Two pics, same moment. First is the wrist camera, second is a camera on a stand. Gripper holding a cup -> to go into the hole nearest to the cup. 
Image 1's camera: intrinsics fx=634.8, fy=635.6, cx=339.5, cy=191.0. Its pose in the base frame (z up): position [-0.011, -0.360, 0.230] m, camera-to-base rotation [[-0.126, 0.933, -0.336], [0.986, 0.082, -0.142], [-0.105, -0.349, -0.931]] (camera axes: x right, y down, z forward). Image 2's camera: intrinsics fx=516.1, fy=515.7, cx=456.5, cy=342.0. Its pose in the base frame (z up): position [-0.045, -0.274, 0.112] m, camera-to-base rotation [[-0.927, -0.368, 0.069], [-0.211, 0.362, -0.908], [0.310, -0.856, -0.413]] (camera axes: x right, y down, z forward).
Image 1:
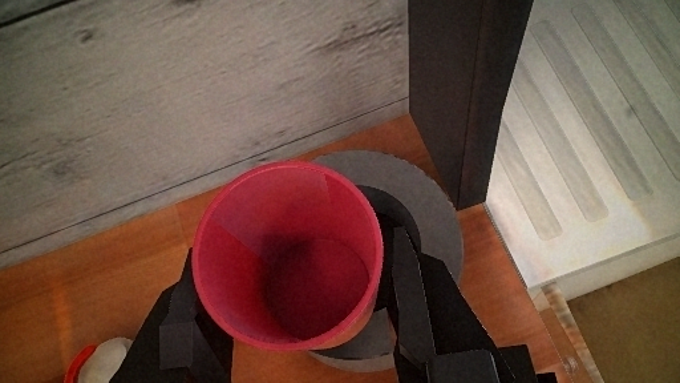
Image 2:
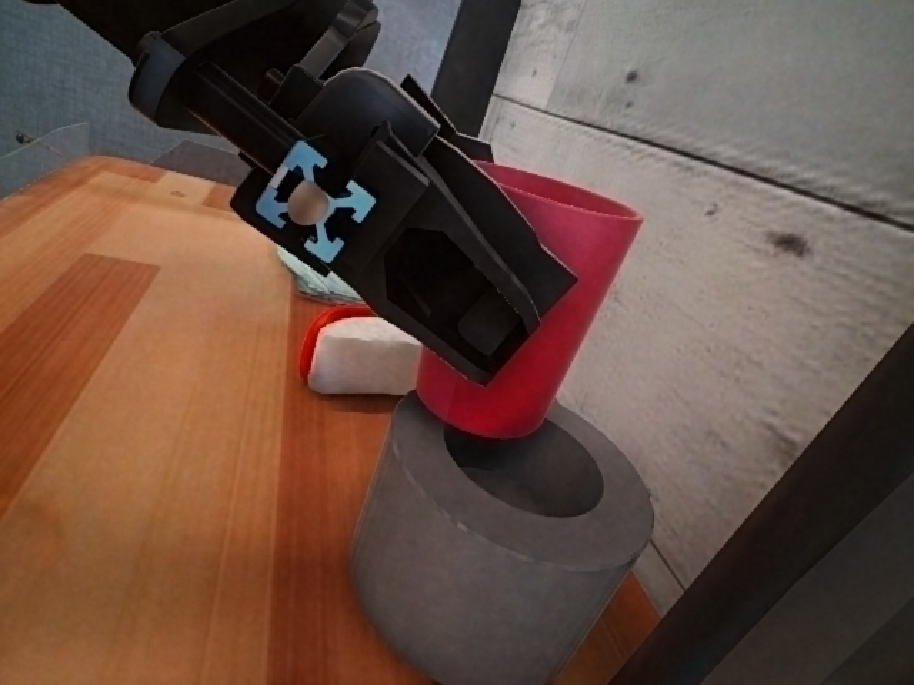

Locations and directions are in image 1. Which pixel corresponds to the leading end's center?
(319, 290)
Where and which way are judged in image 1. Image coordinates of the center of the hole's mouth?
(353, 247)
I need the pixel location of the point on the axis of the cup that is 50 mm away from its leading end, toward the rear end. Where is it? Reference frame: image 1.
(289, 255)
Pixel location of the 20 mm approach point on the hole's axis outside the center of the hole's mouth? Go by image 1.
(347, 228)
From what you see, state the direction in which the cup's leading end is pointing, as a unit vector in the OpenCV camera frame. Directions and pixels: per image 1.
[0.10, 0.30, 0.95]
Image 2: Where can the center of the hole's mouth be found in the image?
(523, 452)
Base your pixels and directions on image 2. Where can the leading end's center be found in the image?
(478, 399)
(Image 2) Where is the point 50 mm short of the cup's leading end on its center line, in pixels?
(542, 208)
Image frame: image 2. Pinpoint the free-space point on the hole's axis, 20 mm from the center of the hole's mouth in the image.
(555, 385)
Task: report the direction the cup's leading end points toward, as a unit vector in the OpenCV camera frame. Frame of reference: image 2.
[-0.26, 0.87, 0.42]
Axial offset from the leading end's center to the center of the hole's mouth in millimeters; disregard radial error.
4.6 mm
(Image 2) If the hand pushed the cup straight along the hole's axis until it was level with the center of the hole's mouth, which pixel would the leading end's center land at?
(473, 413)
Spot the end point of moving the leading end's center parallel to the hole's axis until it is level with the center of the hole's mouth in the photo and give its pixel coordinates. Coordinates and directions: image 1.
(321, 293)
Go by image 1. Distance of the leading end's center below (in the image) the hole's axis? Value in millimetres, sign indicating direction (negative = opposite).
+13.8
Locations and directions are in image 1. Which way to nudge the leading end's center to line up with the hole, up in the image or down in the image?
Up
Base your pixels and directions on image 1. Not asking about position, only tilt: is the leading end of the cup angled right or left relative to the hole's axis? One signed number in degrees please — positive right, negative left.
0
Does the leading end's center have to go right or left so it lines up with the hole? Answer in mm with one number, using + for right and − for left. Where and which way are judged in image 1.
+9.8
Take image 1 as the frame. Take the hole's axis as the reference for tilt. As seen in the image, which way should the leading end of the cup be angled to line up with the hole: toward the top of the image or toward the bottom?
bottom
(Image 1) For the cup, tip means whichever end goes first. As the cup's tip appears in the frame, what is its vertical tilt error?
Tip tilted up
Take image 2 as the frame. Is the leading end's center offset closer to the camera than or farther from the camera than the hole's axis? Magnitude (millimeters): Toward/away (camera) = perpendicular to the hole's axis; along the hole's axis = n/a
Farther, 6.7 mm
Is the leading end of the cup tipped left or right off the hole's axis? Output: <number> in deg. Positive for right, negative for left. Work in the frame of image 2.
+3
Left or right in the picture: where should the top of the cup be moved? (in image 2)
Right
